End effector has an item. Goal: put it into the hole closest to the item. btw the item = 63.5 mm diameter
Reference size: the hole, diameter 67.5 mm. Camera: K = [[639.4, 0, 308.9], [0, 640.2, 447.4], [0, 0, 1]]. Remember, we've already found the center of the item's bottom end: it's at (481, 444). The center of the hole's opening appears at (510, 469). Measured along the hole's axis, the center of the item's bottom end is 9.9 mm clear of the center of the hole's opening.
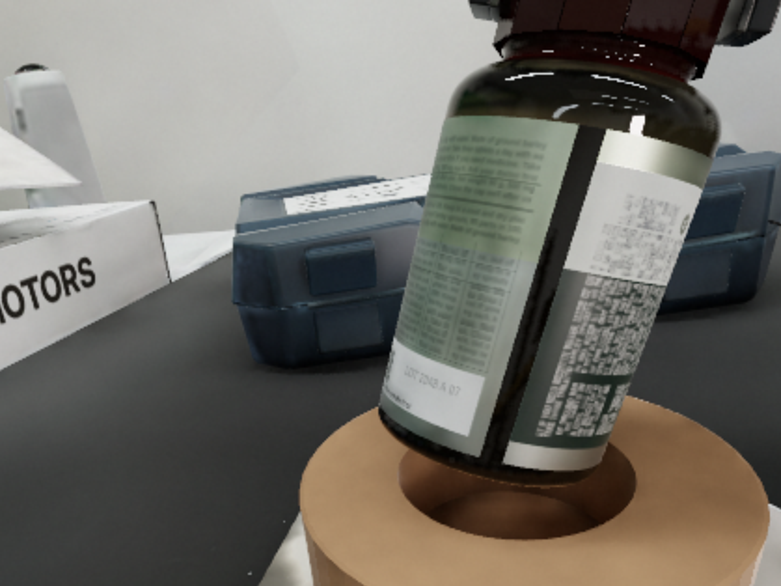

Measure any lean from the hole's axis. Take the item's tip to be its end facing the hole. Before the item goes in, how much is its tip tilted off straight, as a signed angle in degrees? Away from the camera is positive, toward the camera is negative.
-12°
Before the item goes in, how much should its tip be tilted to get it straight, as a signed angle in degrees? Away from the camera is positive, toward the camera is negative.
+12°
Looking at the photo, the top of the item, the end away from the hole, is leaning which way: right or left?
right
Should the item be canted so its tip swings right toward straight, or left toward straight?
Right
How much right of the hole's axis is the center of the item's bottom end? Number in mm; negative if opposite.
-8.6
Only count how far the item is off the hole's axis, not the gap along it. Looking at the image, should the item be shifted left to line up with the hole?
No
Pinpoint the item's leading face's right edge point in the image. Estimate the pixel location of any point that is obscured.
(587, 471)
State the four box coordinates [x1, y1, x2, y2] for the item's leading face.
[380, 407, 587, 491]
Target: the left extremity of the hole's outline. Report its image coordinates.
(398, 467)
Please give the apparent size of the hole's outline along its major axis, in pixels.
238
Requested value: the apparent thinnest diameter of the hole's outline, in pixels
123
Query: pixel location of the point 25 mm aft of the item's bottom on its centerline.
(505, 361)
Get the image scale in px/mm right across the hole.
3.5
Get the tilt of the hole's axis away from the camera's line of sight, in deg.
58
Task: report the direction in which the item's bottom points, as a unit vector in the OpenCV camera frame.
[-0.18, 0.91, 0.36]
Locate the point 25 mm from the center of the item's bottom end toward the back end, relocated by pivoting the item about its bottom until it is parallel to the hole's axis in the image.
(481, 365)
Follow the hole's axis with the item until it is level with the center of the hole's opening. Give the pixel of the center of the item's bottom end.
(481, 472)
